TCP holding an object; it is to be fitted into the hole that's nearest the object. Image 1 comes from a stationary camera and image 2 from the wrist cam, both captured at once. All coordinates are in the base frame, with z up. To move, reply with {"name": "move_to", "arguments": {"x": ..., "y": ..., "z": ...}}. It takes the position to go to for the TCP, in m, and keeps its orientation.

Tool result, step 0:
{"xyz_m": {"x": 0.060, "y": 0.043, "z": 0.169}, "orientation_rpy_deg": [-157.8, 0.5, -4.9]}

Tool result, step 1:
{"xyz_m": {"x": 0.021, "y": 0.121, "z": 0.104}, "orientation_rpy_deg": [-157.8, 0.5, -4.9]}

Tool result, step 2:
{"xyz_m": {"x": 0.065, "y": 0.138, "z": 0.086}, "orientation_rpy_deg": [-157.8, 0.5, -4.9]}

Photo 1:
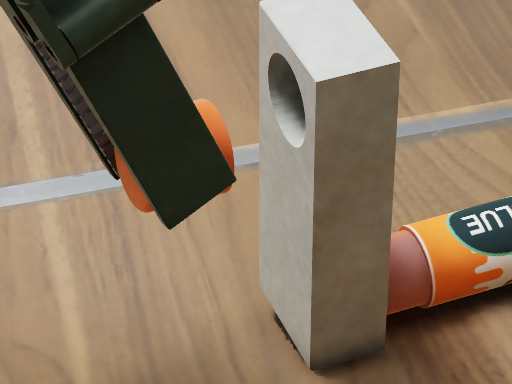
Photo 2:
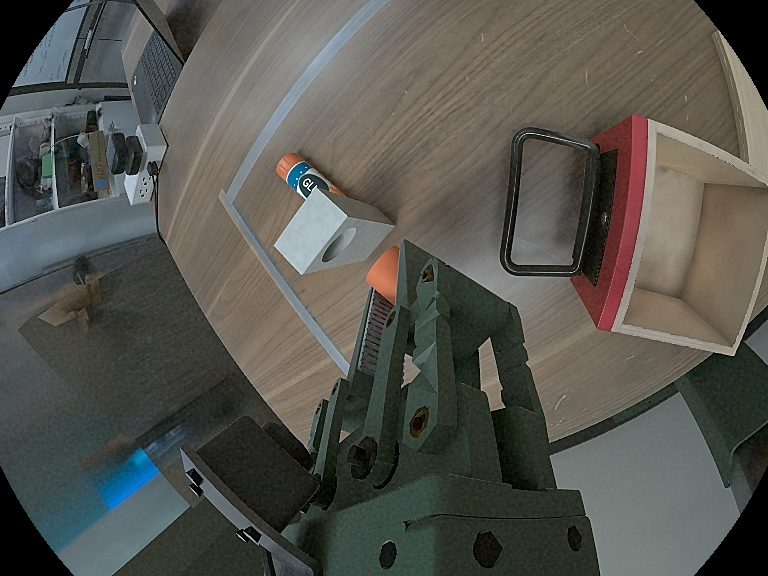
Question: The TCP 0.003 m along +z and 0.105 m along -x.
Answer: {"name": "move_to", "arguments": {"x": -0.040, "y": 0.138, "z": 0.089}}
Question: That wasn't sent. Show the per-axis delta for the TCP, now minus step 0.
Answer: {"x": 0.005, "y": 0.095, "z": -0.083}
